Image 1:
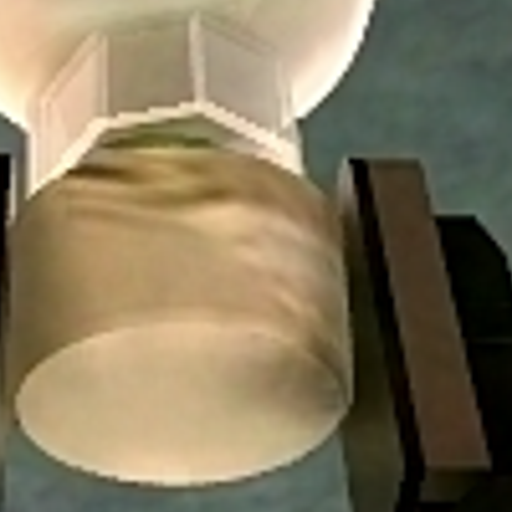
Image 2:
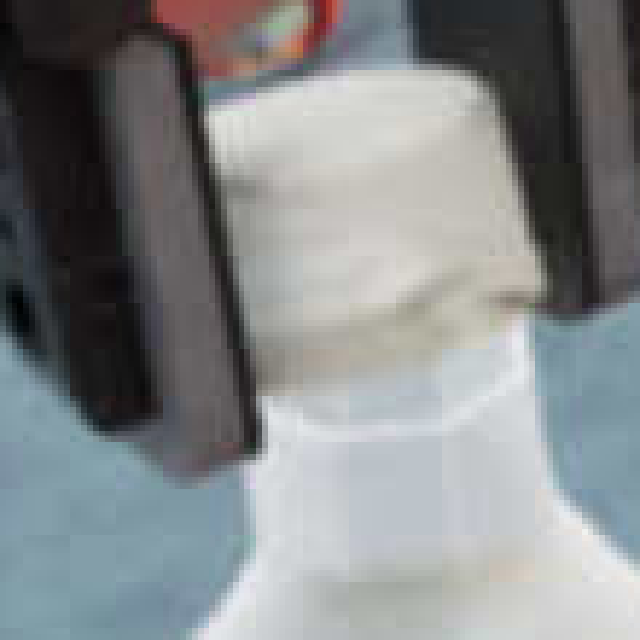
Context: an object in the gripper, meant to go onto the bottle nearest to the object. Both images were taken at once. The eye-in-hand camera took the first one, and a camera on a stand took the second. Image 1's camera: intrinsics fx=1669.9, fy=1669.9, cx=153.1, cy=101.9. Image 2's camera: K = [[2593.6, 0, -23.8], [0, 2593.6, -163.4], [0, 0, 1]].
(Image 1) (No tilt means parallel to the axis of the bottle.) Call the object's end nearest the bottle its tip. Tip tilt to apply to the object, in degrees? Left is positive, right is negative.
+2°
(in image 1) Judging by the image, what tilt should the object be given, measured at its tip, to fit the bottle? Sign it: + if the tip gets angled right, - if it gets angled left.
-2°
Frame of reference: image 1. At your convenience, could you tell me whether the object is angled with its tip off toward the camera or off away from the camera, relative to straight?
Toward
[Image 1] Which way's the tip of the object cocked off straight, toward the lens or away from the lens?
Toward
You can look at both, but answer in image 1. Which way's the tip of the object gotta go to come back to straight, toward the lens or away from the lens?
Away
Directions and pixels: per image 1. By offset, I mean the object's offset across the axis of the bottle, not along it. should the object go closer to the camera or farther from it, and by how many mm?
closer to the camera, 2.9 mm
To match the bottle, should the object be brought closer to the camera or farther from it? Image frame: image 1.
Closer
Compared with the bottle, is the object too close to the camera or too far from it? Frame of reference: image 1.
Too far
